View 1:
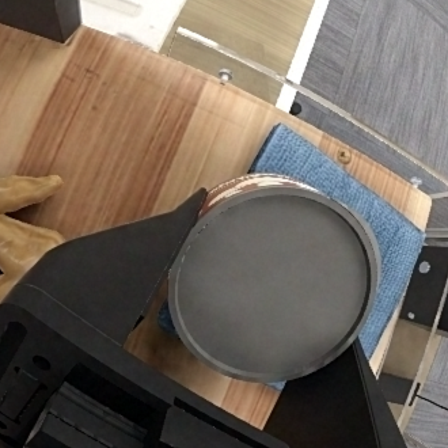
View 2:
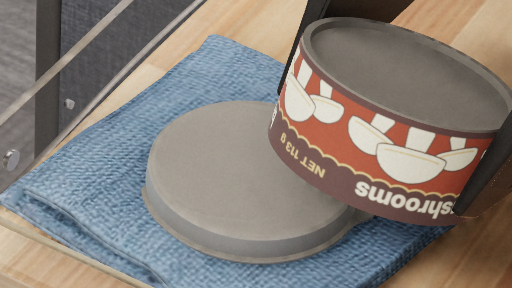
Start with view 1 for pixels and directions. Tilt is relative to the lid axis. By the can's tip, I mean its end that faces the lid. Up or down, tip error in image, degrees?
Up 18°
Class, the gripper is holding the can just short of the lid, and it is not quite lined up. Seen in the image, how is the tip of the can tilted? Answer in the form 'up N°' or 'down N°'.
up 18°
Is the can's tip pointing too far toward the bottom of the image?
No
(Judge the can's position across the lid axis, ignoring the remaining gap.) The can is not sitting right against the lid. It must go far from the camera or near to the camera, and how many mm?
Far from the camera, by 35 mm.
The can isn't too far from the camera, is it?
No, it isn't.
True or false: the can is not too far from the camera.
True
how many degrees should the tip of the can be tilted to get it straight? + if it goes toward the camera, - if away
+9°
